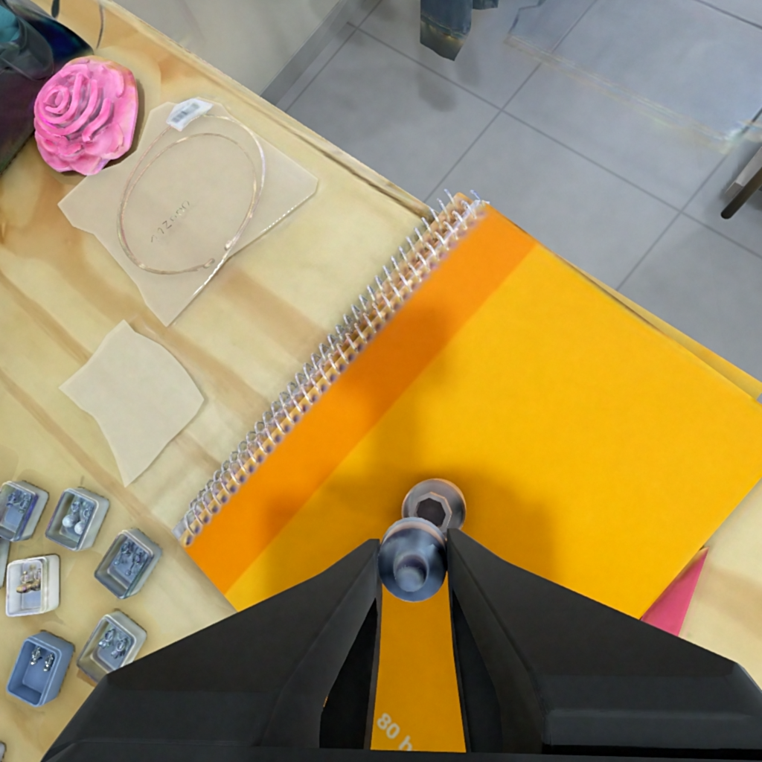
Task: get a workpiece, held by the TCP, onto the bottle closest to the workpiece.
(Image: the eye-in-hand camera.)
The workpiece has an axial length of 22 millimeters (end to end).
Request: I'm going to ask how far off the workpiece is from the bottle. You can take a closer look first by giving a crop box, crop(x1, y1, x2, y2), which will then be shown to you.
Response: crop(370, 470, 510, 610)
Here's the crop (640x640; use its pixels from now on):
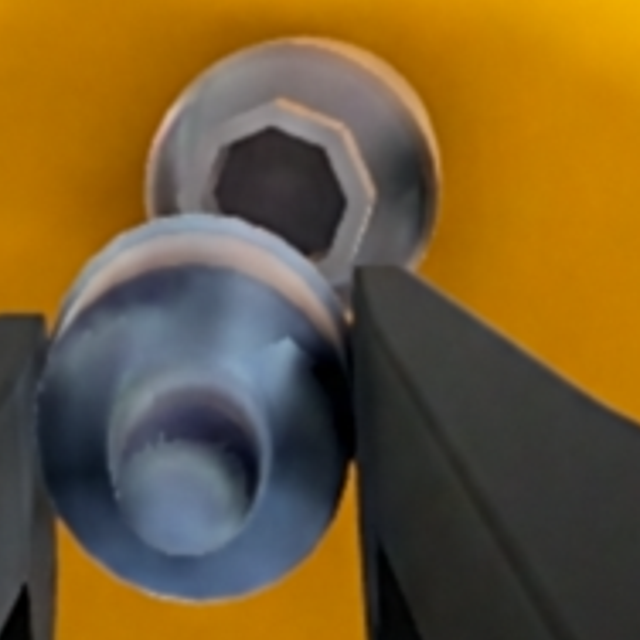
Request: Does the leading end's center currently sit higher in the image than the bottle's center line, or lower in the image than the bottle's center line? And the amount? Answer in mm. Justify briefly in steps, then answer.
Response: Leading end at (205, 376), bottle at (273, 200)
Gap along the axis ≈ 29.2 mm
Pushed straight on, it lands at (256, 309)
Its miss has a component of 108.7 px down in the image
Scale that way ≈ 15.67 px/mm
Offset = 108.7 / 15.67 = 6.9 mm
=> Lower, 6.9 mm
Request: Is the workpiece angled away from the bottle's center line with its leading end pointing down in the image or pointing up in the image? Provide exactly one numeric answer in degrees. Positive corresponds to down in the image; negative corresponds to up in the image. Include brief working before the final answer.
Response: Leading end at (205, 376)
20 mm back along its center line: (190, 476)
If it were straight, that would be at (153, 445)
The difference has a component of 29.8 px down in the image
At about 23.82 px/mm, that's 29.8 / 23.82 = 1.3 mm
Its tail end leans asin(1.3 / 20) = 4° that way, so its leading end points up in the image
=> -4
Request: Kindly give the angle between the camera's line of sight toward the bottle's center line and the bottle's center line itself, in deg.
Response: 7°
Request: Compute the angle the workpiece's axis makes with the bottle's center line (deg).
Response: 6°
